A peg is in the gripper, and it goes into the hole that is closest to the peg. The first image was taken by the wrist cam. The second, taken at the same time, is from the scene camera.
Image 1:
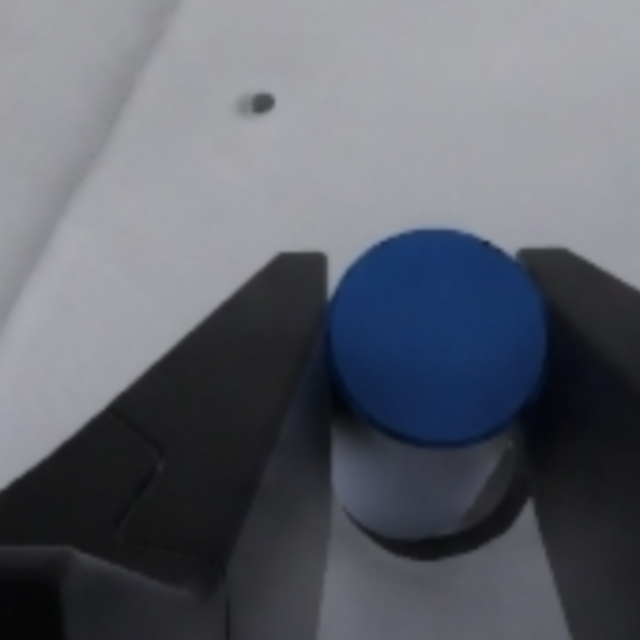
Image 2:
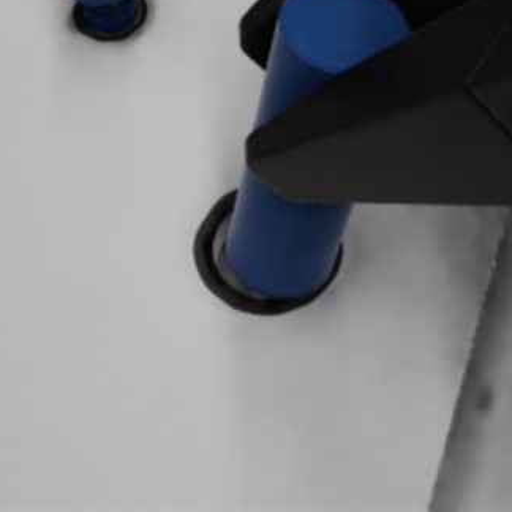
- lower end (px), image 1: (405, 461)
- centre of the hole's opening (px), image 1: (433, 456)
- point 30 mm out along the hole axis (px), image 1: (391, 330)
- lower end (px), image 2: (279, 254)
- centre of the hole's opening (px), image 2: (269, 246)
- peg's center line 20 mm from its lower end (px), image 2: (303, 173)
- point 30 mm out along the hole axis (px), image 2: (262, 153)
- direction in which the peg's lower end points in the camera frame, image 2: [-0.25, 0.62, 0.74]
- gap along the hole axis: 2.7 mm
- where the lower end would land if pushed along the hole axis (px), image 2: (279, 261)
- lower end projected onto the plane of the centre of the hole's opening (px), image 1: (409, 470)
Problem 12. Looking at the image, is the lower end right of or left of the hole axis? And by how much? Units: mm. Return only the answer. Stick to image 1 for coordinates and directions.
2.9 mm left
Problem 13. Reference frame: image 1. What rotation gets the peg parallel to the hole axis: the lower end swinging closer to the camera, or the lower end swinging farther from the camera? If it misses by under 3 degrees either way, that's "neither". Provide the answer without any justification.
closer
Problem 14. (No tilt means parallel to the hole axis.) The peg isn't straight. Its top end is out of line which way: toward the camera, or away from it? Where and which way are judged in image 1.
toward
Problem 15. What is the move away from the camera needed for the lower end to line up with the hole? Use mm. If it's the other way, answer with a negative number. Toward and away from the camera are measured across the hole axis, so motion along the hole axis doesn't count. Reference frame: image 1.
0.6
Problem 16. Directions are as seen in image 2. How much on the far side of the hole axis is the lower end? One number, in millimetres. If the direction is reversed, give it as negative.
-2.7
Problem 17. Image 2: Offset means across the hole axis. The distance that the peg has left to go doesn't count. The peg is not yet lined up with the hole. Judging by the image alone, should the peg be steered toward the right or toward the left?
Toward the left
